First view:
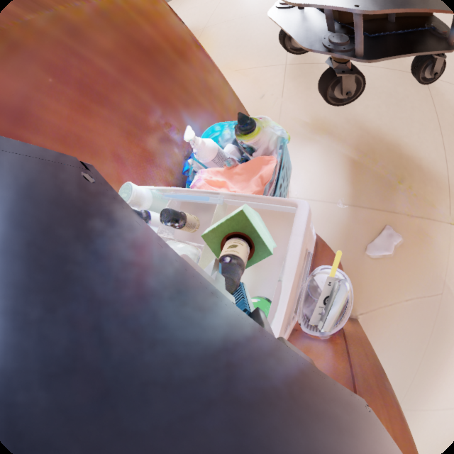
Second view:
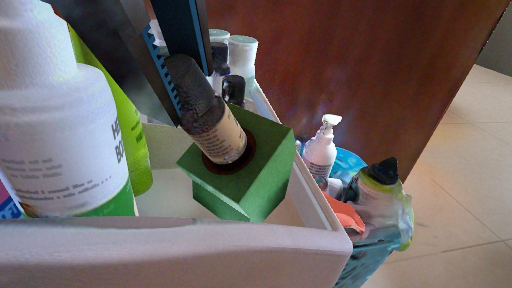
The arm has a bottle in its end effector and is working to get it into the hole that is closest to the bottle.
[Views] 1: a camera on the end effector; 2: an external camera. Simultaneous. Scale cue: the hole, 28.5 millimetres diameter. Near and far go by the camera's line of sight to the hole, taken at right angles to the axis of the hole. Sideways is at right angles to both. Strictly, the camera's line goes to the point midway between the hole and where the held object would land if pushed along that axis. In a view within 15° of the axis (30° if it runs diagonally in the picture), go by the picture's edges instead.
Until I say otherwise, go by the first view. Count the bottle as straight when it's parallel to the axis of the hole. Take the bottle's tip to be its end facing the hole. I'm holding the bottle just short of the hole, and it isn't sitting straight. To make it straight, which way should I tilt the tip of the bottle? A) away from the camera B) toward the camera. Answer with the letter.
A
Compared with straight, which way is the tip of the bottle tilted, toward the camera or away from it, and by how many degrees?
Toward the camera, 4°
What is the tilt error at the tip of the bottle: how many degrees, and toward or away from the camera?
4° toward the camera
